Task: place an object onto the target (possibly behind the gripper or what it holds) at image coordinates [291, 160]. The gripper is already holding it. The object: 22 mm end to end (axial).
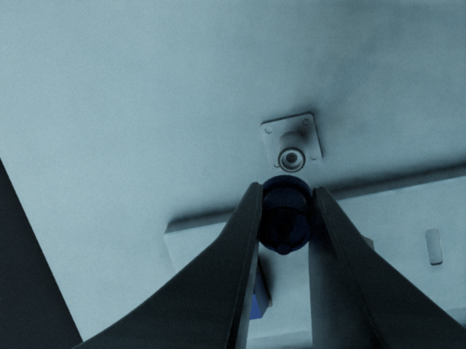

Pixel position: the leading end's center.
(284,197)
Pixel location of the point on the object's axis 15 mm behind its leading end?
(284,230)
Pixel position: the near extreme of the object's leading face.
(284,173)
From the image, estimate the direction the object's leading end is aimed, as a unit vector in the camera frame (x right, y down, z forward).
[0.09, -0.49, 0.87]
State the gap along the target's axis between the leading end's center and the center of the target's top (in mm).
26
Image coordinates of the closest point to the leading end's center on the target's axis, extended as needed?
(291,198)
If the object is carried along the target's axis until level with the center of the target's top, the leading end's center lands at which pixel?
(285,160)
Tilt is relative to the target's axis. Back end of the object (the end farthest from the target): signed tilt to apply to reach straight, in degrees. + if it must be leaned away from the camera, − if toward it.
-6°
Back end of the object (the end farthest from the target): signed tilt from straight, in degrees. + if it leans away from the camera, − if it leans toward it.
6°
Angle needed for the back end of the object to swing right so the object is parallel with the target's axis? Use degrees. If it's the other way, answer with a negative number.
0
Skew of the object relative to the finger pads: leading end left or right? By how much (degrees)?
1° right
